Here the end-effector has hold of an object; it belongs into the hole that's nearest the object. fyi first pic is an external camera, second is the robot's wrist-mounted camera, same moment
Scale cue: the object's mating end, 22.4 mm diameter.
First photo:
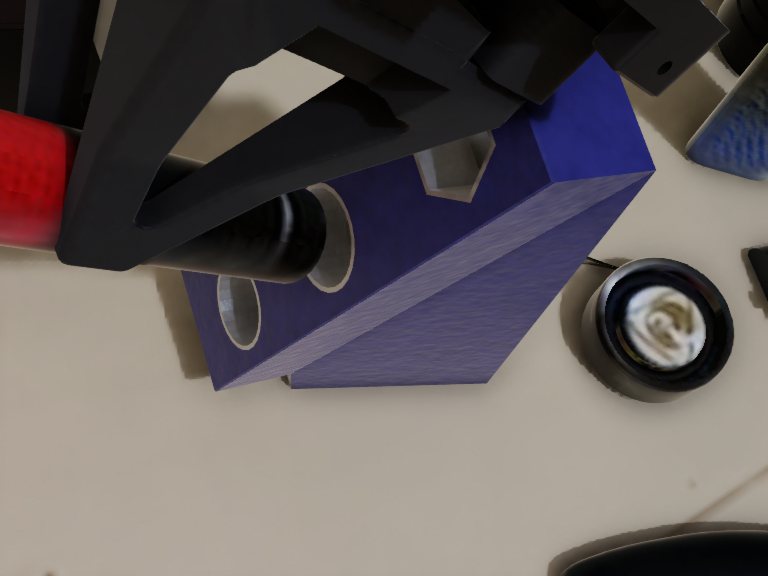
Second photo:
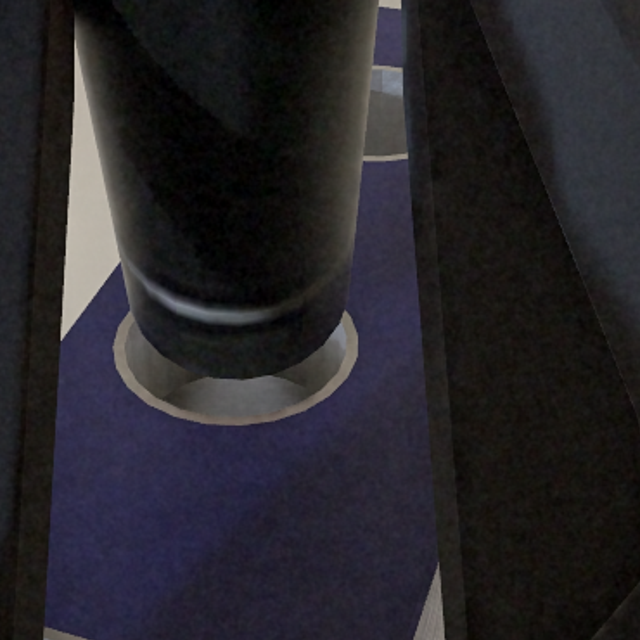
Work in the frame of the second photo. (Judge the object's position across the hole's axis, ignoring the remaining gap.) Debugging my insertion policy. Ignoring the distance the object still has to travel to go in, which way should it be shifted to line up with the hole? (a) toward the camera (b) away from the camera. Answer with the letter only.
b
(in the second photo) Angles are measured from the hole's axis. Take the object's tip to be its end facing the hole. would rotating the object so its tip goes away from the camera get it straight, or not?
no
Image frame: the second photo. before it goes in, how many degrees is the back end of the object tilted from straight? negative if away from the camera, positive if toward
+21.7°
